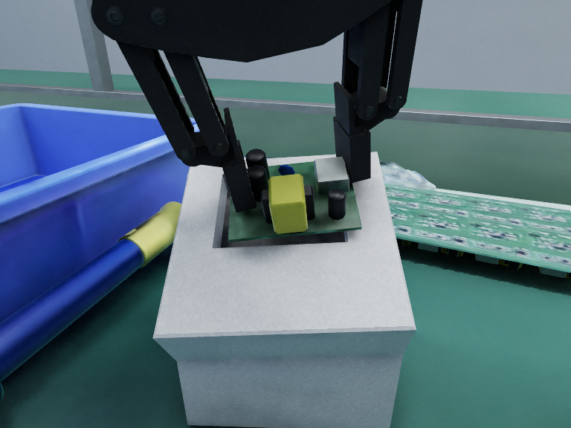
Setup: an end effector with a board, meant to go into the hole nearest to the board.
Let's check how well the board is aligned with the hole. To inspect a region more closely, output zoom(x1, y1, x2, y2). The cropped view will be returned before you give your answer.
zoom(170, 70, 440, 340)
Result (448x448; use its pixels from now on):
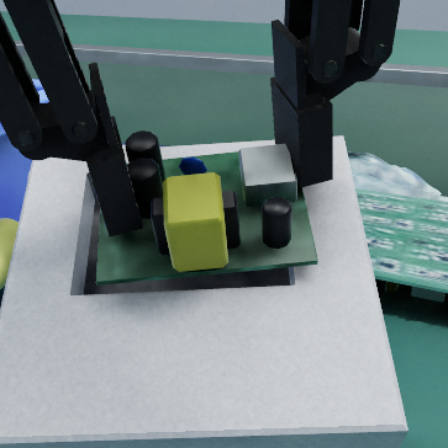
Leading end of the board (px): (201, 212)
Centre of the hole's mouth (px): (181, 223)
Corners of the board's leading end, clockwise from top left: (103, 169), (293, 149), (318, 265), (96, 286)
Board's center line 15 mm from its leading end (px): (195, 167)
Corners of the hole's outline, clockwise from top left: (86, 172), (280, 161), (295, 285), (69, 295)
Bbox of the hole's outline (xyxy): [69, 161, 295, 295]
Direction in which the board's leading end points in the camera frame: [0.10, 0.62, 0.78]
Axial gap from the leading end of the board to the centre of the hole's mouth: 2.5 mm
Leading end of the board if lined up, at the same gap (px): (180, 217)
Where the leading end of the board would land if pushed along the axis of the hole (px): (202, 219)

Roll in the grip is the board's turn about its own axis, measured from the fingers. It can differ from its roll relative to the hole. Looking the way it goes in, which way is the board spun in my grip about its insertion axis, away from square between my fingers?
Clockwise

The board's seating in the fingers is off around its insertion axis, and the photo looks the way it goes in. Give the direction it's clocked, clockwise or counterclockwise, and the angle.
clockwise, 11.4°

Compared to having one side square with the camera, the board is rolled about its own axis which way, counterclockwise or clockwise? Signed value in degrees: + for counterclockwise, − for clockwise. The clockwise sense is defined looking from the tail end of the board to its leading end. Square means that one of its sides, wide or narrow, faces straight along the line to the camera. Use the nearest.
-2.6

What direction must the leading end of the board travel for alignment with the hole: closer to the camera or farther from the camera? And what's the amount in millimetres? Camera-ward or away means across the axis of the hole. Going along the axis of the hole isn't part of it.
Closer, 0.5 mm

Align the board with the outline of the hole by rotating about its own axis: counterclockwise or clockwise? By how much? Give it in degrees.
Clockwise, 2.6°

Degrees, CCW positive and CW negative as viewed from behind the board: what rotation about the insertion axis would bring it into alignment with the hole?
-2.6°
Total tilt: 1.3°
